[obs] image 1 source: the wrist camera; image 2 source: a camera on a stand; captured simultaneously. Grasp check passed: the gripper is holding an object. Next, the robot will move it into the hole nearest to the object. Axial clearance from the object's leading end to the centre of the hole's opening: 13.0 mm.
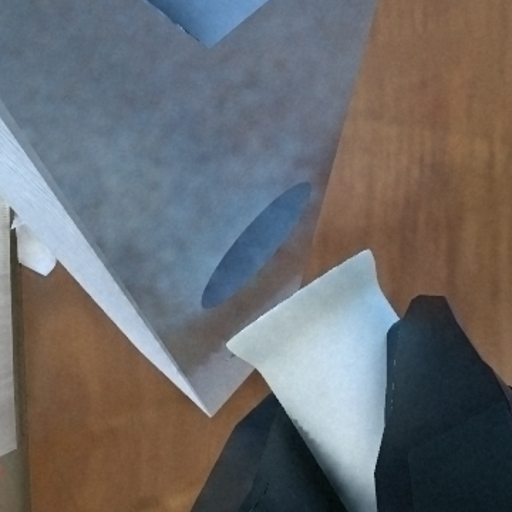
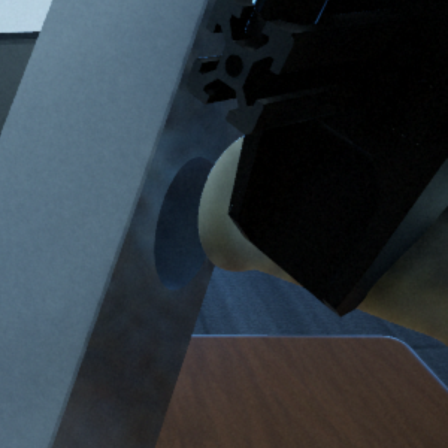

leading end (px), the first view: (298, 296)
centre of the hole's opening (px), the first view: (258, 246)
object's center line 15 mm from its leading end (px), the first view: (346, 369)
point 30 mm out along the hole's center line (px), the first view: (381, 350)
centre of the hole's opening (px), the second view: (189, 224)
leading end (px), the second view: (247, 203)
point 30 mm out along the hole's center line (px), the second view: (326, 255)
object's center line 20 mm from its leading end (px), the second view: (335, 227)
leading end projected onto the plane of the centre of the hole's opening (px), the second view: (191, 192)
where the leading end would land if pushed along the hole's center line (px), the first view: (243, 249)

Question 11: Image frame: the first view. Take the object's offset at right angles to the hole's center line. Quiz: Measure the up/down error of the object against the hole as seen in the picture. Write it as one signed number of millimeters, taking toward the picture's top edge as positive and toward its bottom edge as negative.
-2.3 mm

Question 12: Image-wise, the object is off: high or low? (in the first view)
Low

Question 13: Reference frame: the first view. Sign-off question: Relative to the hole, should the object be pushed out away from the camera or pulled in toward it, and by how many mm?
Out away from the camera, 7.3 mm

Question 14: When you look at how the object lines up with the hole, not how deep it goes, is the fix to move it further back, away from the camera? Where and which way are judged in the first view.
Yes

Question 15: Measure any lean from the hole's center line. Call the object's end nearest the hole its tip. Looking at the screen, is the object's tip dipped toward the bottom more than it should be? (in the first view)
No

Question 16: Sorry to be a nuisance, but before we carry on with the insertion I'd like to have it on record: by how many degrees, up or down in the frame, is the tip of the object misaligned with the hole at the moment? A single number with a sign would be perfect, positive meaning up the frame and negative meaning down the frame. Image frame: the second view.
+4°

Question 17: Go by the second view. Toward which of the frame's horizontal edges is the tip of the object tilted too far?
Toward the top edge
